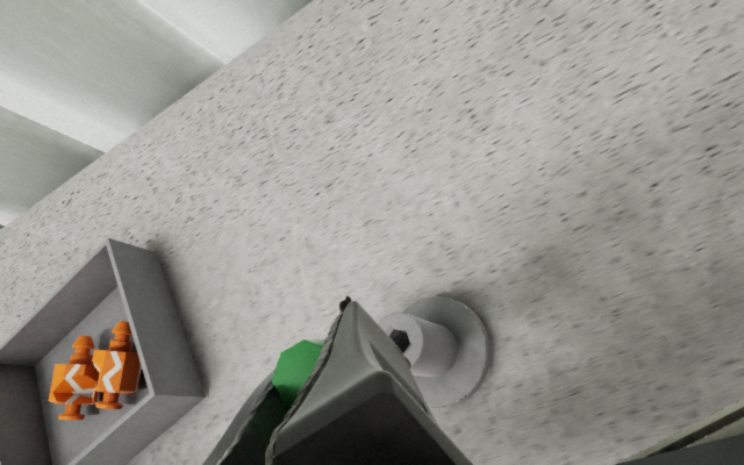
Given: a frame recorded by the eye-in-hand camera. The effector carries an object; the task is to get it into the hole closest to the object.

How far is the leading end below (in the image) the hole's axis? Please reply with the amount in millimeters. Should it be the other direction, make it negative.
+7.3
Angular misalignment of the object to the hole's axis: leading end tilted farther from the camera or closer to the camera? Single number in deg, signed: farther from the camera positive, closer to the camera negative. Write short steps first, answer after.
Leading end at [406, 365]
50 mm back along its center line: [345, 373]
If it were straight, that would be at [322, 350]
The difference has a component of 25.6 px closer to the camera
At about 3.17 px/mm, that's 25.6 / 3.17 = 8.1 mm
Its tail end leans asin(8.1 / 50) = 9° that way, so its leading end points farther from the camera
=> +9
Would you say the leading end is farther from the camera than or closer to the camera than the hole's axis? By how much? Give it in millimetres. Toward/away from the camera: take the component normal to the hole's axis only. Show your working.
Leading end at [406, 365], hole at [396, 341]
Gap along the axis ≈ 14.4 mm
Pushed straight in, it lands at [424, 368]
Its miss has a component of 33.2 px closer to the camera
Scale that way ≈ 2.46 px/mm
Offset = 33.2 / 2.46 = 13.5 mm
=> Closer, 13.5 mm
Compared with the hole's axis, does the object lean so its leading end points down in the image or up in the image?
Up
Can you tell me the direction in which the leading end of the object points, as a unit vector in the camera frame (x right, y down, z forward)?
[0.37, 0.17, 0.91]
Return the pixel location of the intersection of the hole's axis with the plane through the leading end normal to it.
[377, 336]
